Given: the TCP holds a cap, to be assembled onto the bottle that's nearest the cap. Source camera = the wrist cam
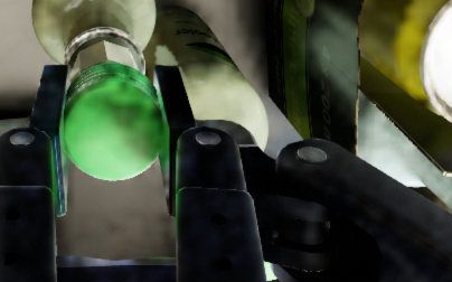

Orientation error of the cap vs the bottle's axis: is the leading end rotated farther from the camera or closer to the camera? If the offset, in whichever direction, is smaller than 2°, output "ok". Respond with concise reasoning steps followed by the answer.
Leading end at [111, 107]
10 mm back along its center line: [112, 122]
If it were straight, that would be at [115, 126]
The difference has a component of 5.0 px closer to the camera
At about 3.59 px/mm, that's 5.0 / 3.59 = 1.4 mm
Its back end leans asin(1.4 / 10) = 8° that way, so its leading end points farther from the camera
Answer: Farther
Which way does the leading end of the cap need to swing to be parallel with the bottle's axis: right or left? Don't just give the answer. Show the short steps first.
Leading end at [111, 107]
10 mm back along its center line: [112, 122]
If it were straight, that would be at [115, 126]
The difference has a component of 2.4 px left
At about 3.99 px/mm, that's 2.4 / 3.99 = 0.6 mm
Its back end leans asin(0.6 / 10) = 3° that way, so its leading end points right
Answer: Left
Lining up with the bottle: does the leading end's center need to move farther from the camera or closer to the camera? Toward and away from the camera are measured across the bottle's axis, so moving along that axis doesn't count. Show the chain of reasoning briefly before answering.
Leading end at [111, 107], bottle at [108, 93]
Gap along the axis ≈ 7.1 mm
Pushed straight on, it lands at [109, 95]
Its miss has a component of 2.0 px farther from the camera
Scale that way ≈ 3.28 px/mm
Offset = 2.0 / 3.28 = 0.6 mm
Answer: Closer
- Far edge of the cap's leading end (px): [119, 152]
